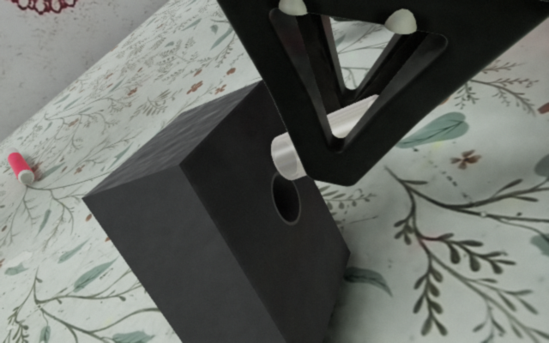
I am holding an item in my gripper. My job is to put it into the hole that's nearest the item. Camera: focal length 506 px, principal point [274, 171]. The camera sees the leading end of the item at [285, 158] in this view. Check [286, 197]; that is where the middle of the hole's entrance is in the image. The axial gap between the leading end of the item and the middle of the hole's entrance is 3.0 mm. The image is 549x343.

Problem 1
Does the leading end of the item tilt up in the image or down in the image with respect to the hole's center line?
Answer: down
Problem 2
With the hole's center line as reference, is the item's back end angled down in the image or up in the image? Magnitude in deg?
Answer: up, 3.5°
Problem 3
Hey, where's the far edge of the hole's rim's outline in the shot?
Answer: [297, 193]
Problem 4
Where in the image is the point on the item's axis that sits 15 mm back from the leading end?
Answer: [323, 142]
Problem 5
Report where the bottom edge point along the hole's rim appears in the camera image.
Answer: [293, 221]
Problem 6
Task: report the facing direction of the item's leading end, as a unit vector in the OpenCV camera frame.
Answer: [-0.78, 0.30, 0.55]
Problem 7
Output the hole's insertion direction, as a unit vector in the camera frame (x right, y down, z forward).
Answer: [-0.84, 0.25, 0.48]
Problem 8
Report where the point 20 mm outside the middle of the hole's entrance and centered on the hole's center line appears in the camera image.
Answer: [341, 182]
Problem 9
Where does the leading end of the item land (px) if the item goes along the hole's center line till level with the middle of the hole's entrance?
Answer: [277, 160]
